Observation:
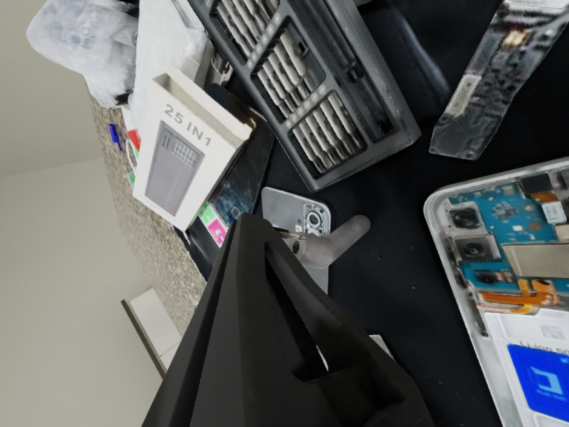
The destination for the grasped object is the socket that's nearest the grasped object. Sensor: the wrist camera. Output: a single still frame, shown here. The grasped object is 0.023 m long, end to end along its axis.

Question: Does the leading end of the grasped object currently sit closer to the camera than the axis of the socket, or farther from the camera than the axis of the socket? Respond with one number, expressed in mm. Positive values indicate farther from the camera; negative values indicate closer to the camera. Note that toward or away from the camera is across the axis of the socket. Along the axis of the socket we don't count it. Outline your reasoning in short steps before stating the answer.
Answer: Leading end at (305, 238), socket at (296, 247)
Gap along the axis ≈ 0.7 mm
Pushed straight in, it lands at (306, 238)
Its miss has a component of 8.2 px closer to the camera
Scale that way ≈ 1.01 px/mm
Offset = 8.2 / 1.01 = 8.1 mm
Final answer: -8.1
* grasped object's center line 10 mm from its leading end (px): (285, 234)
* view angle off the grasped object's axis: 64°
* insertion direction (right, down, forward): [0.88, 0.25, 0.40]
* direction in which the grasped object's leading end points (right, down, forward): [0.91, 0.23, 0.33]
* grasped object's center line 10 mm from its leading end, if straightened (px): (286, 233)
